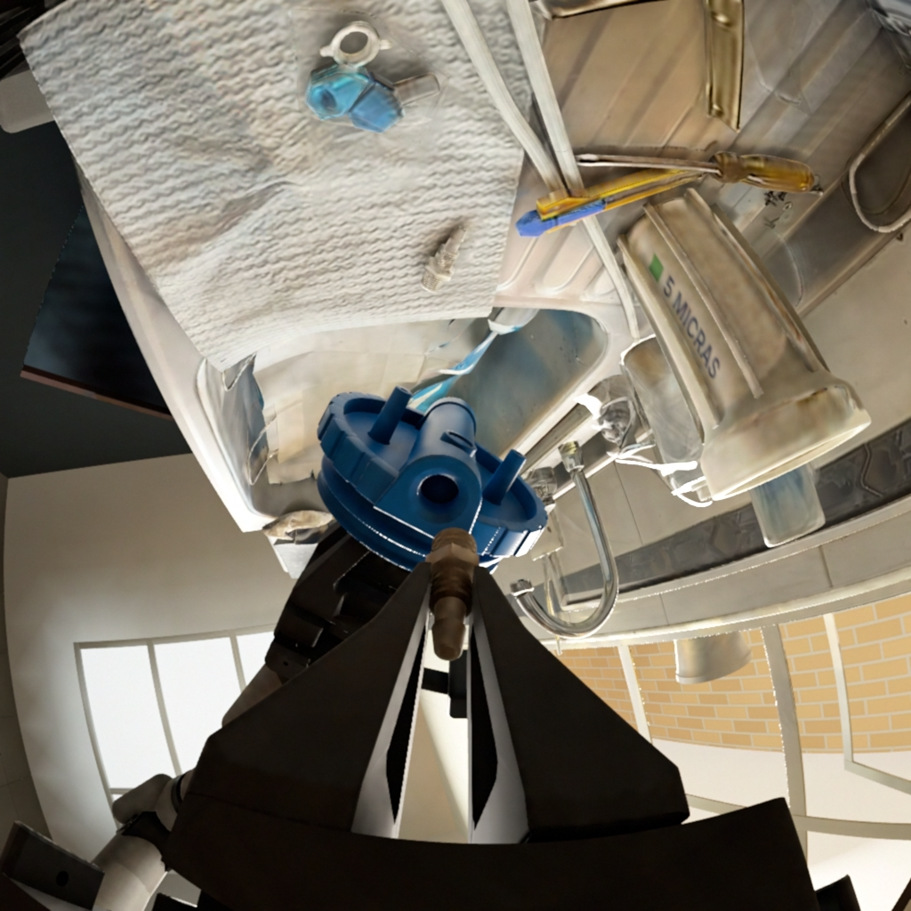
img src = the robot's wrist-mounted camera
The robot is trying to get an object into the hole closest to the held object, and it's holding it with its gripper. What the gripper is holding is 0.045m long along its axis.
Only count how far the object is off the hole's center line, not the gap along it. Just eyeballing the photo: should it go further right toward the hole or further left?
It should go further left.
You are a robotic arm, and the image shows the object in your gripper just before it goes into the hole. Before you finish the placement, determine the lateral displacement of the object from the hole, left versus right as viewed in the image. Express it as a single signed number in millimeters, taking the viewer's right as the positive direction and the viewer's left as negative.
+6.4 mm
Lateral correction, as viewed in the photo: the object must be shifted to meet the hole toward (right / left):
Left
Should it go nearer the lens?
Yes
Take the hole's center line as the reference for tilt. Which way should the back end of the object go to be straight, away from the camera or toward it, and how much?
Toward the camera, 4 degrees.
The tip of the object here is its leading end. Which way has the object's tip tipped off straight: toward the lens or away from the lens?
Toward the lens, by 4°.
